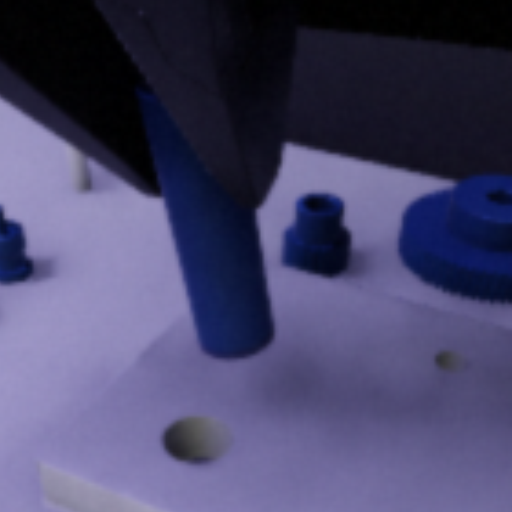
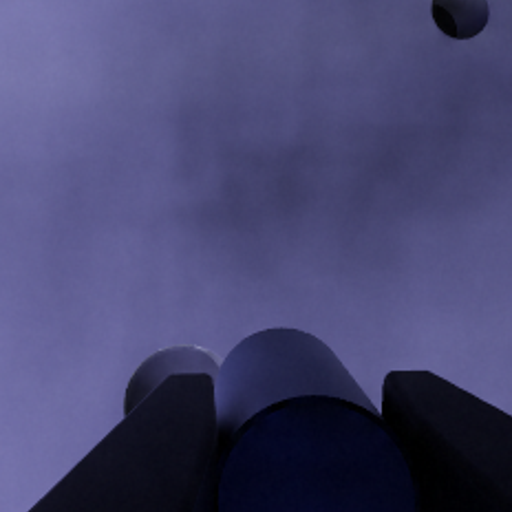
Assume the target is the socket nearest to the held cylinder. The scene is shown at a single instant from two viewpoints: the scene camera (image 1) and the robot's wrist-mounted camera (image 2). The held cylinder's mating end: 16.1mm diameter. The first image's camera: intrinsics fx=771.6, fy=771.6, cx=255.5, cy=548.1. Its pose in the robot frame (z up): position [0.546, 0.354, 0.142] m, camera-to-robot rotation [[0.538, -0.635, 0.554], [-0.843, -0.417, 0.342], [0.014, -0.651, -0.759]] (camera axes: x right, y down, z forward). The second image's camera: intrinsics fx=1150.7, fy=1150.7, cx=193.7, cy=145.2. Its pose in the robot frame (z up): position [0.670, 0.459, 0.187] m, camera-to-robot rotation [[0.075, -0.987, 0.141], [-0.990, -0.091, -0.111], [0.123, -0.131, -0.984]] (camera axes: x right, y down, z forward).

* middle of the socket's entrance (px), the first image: (198, 438)
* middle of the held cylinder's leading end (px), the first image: (237, 338)
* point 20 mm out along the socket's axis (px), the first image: (194, 368)
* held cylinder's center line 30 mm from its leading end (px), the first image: (208, 196)
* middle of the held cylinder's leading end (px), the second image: (281, 394)
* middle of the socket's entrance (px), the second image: (183, 405)
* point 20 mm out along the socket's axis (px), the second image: (201, 420)
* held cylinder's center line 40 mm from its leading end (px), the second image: (308, 473)
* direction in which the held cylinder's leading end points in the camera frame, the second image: [0.02, 0.05, 1.00]
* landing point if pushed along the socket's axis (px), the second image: (242, 378)
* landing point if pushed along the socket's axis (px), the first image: (237, 441)

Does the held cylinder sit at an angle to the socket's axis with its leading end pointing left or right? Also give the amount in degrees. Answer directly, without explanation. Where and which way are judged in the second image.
right, 8.2°

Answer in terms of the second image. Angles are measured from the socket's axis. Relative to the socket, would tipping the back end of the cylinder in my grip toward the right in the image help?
Yes

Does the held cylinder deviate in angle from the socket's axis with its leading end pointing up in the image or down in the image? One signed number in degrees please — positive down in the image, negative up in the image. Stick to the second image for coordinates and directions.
-4.7

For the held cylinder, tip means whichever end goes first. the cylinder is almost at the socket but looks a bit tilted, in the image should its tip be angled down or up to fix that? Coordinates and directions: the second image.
its tip should be angled down.

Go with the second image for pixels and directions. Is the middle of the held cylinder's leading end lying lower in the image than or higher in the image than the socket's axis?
higher

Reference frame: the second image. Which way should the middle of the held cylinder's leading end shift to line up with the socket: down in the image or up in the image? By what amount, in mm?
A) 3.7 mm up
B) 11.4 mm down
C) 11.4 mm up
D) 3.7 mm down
D

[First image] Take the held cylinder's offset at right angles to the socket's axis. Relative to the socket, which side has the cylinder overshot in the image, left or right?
Right

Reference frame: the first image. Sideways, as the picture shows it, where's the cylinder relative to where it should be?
Too far right
